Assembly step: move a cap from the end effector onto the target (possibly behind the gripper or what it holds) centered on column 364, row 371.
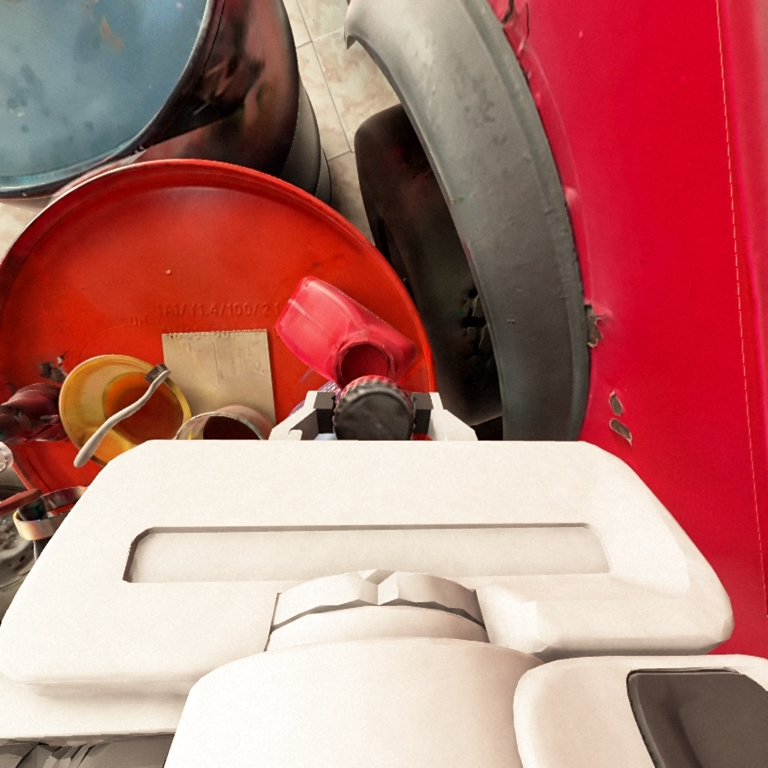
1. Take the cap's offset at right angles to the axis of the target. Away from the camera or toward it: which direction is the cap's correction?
Toward the camera.
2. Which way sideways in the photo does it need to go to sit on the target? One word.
left
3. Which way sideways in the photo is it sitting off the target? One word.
right
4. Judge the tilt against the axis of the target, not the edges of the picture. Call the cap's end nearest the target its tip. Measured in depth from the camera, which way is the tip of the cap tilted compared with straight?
Away from the camera
